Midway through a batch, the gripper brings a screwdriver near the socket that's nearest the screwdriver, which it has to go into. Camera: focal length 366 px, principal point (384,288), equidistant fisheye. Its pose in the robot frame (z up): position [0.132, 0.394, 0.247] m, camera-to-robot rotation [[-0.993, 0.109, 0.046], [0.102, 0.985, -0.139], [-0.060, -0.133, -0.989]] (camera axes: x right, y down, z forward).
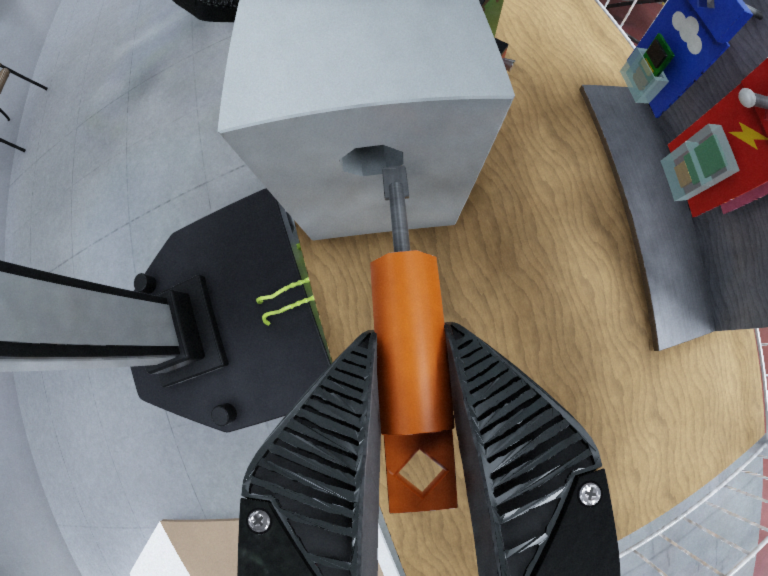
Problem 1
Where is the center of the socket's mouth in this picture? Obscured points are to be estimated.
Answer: (372,161)
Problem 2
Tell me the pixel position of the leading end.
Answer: (393,166)
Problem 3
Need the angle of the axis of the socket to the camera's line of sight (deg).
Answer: 62°
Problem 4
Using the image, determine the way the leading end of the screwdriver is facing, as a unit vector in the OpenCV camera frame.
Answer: [-0.07, -0.94, 0.32]
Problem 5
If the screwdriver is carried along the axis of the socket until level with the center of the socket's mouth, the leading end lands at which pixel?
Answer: (393,162)
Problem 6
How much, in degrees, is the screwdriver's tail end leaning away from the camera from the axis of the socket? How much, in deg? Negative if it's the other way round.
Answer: -11
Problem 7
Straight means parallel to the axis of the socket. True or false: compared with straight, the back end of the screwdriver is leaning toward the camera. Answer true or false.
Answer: true
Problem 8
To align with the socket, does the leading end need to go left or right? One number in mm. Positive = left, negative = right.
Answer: 7
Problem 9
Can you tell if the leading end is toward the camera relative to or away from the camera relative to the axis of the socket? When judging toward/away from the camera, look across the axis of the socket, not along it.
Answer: away
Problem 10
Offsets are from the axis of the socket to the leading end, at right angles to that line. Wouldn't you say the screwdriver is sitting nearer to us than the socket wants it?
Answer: No
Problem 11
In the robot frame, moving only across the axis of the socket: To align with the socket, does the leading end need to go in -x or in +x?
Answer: +x
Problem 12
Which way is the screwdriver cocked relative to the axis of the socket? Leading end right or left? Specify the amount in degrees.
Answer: right, 1°
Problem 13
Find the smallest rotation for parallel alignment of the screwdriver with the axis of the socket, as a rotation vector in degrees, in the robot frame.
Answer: [-11, 0, 1]
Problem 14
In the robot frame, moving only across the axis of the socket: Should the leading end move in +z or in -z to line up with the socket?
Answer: +z
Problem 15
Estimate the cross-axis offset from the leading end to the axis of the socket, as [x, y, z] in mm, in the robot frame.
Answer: [7.0, 0.0, 2.3]
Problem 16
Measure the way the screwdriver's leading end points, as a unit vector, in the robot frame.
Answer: [-0.02, -0.98, -0.19]
